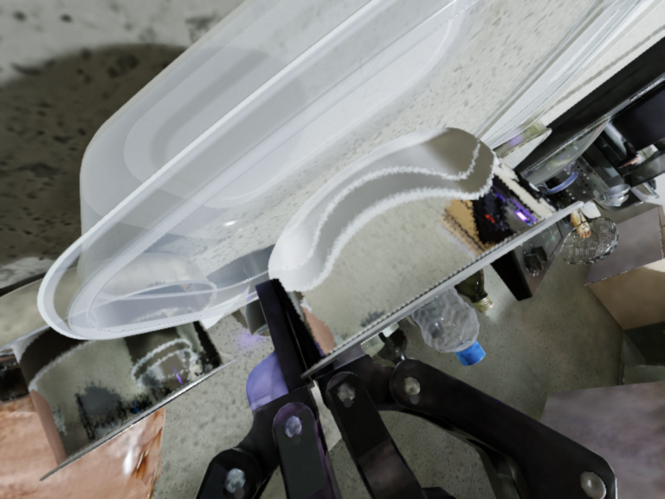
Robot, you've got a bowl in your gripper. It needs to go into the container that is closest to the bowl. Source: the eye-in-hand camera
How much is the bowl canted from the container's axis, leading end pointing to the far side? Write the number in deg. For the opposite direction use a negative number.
9
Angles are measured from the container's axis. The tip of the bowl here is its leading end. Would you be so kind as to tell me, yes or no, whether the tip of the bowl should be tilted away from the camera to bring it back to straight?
No
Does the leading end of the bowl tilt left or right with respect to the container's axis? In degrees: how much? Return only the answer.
2° left
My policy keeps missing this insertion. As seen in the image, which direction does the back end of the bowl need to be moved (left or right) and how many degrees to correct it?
Left, 2 degrees
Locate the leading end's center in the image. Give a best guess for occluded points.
(367, 215)
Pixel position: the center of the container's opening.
(383, 186)
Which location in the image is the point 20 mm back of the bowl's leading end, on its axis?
(394, 253)
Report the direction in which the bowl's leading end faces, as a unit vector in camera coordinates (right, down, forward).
[-0.51, -0.80, 0.32]
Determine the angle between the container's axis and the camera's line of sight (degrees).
76
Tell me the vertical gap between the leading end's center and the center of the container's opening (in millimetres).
6
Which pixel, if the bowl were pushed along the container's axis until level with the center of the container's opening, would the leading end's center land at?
(358, 203)
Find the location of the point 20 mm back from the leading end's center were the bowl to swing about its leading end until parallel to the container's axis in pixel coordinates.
(393, 254)
